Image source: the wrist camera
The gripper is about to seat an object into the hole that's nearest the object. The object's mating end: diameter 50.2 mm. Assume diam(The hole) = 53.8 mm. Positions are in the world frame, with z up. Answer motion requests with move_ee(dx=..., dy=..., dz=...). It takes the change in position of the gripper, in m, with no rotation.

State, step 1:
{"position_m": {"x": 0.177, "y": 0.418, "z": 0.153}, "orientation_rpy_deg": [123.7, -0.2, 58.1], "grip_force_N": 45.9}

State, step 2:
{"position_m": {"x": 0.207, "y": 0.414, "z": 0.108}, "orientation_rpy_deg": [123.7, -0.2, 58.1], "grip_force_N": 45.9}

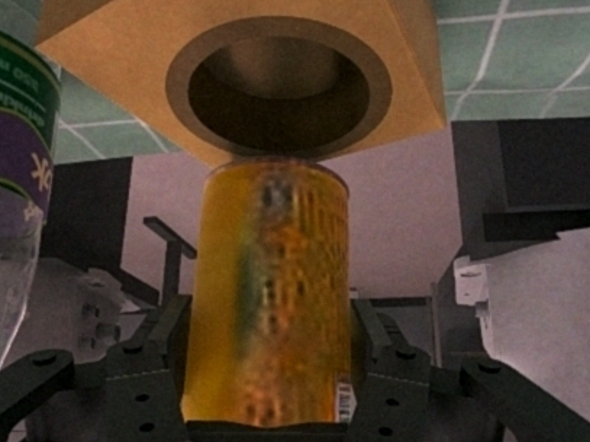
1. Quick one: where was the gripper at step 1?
{"x": 0.177, "y": 0.418, "z": 0.153}
